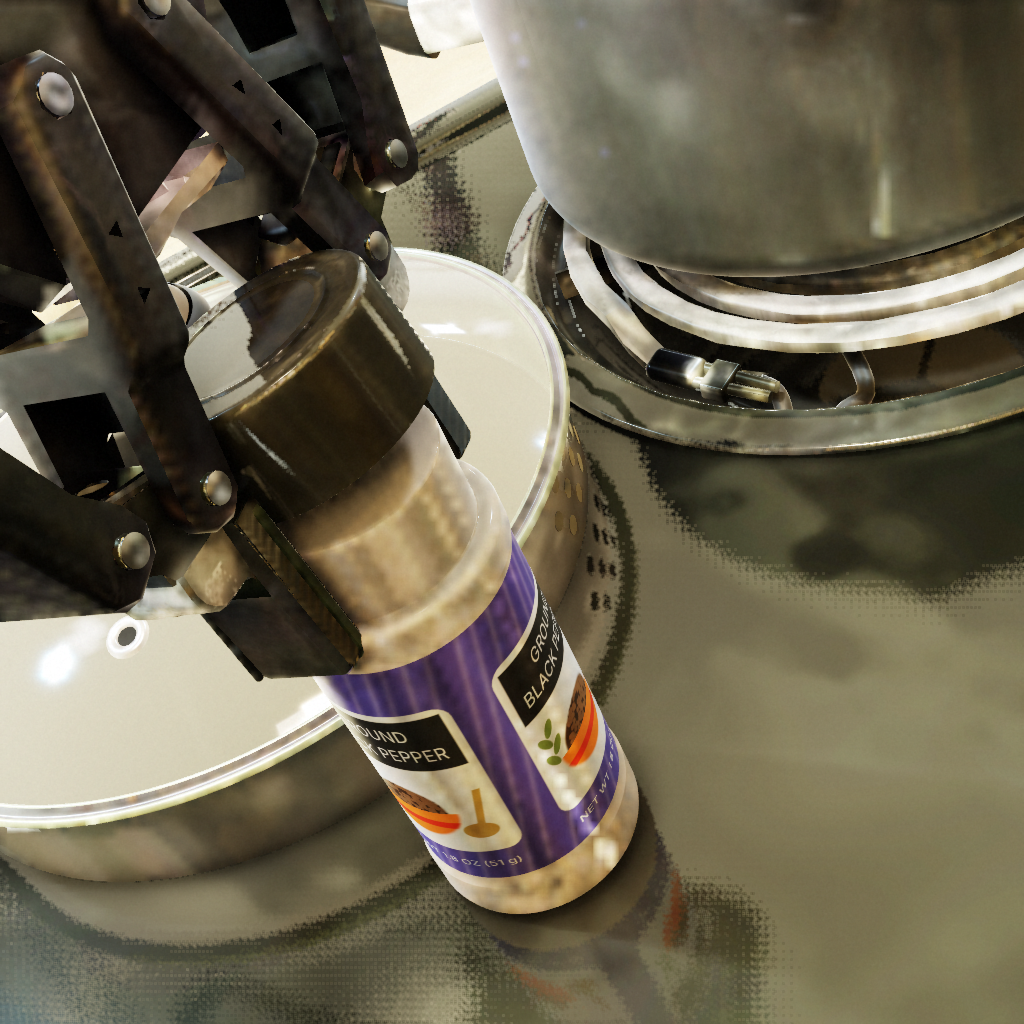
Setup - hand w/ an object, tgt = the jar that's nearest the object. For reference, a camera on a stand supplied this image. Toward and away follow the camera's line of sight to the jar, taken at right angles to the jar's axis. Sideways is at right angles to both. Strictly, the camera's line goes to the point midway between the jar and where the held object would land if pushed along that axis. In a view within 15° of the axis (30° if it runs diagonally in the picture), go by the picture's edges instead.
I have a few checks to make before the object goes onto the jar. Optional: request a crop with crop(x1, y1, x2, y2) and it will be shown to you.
crop(100, 240, 500, 640)
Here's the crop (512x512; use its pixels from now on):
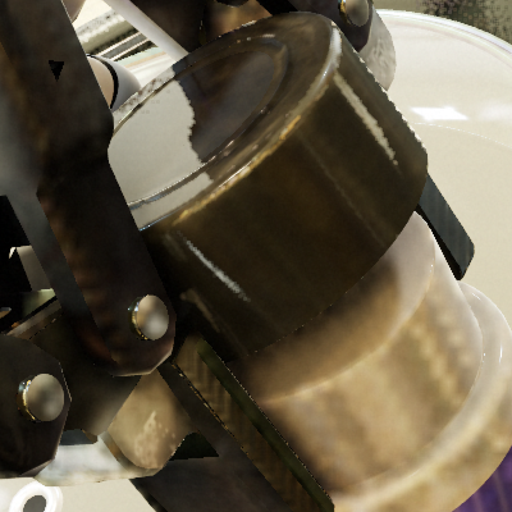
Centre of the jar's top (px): x=297, y=292
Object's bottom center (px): x=283, y=243
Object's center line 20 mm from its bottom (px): x=189, y=127
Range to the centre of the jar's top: 23.9 cm
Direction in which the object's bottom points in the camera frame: [0.50, 0.68, 0.54]
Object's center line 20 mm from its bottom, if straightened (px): x=215, y=124
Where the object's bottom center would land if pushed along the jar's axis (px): x=303, y=278
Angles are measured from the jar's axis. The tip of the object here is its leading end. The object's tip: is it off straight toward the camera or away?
Toward, by 8.8°.
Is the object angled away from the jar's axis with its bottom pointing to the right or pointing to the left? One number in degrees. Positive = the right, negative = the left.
8.4
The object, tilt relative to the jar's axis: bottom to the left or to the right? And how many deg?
Right, 8.4°
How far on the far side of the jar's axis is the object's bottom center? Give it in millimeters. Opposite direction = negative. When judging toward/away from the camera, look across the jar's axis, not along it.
2
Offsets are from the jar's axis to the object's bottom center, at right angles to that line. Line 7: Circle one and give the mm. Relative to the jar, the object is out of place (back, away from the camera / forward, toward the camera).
Back, away from the camera, 2 mm
